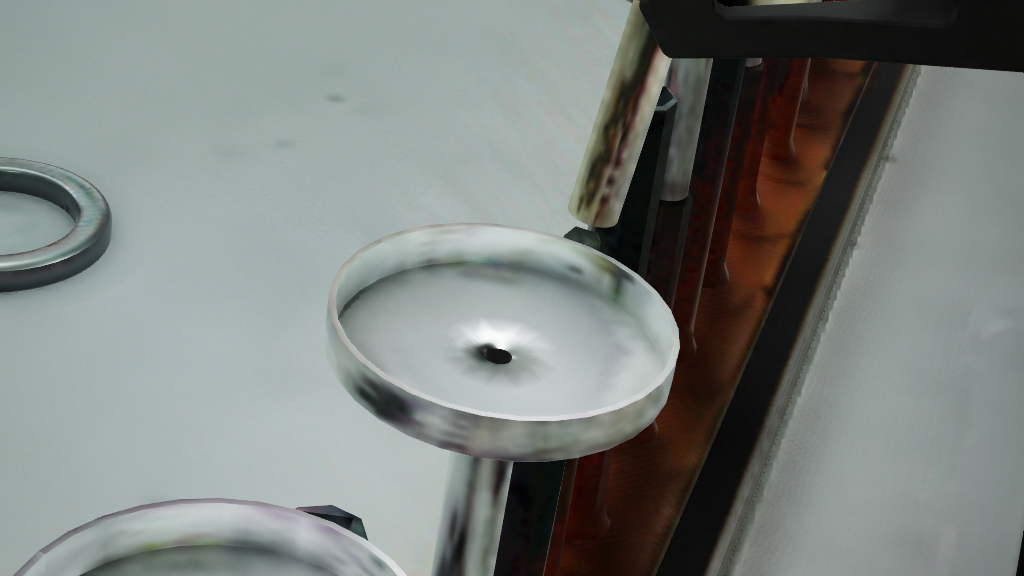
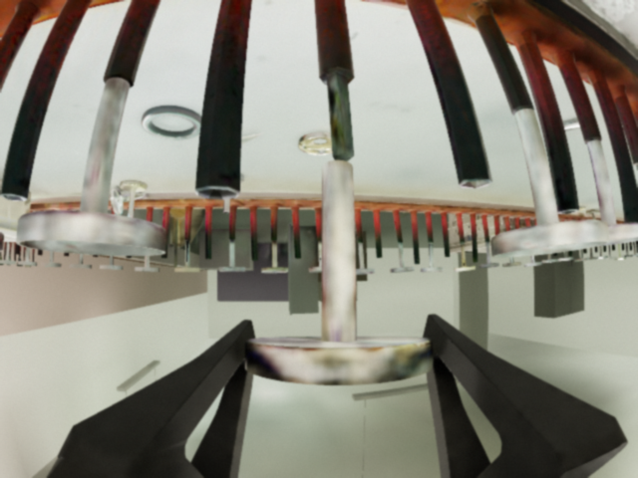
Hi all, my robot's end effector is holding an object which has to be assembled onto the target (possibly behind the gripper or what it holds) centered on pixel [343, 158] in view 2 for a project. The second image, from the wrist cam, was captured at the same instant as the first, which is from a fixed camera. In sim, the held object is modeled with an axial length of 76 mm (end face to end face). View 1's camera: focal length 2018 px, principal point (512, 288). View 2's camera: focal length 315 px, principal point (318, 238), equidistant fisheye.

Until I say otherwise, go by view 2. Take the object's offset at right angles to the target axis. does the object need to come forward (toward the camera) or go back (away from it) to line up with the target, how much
back, 2 mm
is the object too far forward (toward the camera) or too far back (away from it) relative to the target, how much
too far forward, 2 mm
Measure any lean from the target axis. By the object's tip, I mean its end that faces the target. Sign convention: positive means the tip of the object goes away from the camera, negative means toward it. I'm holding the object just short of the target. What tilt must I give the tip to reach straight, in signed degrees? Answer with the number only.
-8.0
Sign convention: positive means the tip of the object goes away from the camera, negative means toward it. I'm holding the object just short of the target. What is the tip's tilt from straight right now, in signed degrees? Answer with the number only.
8.0
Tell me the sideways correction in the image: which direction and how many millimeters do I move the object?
Right, 3 mm
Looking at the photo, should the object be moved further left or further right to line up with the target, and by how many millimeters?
Further right, 3 mm
